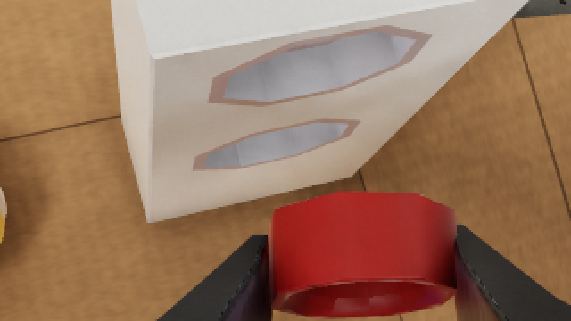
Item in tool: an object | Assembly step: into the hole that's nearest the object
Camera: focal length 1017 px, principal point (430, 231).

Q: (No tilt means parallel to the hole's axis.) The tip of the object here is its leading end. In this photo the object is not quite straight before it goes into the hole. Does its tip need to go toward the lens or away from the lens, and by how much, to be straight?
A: Toward the lens, 11°
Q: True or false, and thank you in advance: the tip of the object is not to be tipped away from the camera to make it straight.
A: True
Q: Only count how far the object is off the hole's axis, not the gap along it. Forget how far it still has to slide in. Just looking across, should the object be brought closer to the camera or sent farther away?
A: closer
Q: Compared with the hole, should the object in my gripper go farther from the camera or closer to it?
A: It should go closer to the camera.
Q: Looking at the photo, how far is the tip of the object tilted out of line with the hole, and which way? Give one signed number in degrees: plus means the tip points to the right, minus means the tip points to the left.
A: 12°
